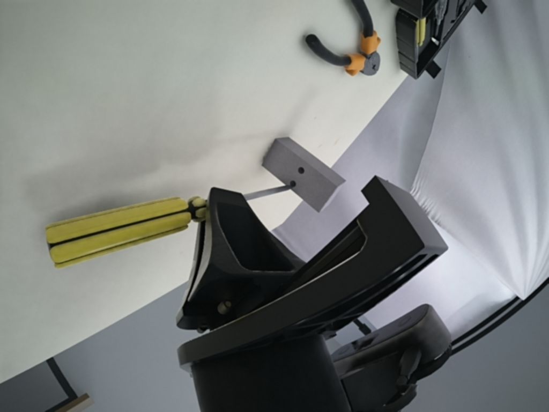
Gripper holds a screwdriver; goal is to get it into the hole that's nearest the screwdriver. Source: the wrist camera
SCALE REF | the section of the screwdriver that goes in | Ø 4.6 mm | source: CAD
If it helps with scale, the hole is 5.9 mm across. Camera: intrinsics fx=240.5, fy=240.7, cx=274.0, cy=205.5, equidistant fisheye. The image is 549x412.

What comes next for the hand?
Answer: Tilt the screwdriver's tail end 7° toward the bottom of the picture, pivoting on its leading end. Move the screwdriver 2.0 mm toward the top of the picture. Then guide it straight in.
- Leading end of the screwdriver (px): (292, 186)
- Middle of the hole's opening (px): (293, 183)
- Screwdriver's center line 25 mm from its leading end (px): (275, 190)
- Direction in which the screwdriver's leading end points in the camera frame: [0.59, -0.19, 0.78]
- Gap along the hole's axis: 1.7 mm
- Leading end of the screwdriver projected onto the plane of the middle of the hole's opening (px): (293, 186)
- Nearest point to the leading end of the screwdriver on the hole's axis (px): (292, 184)
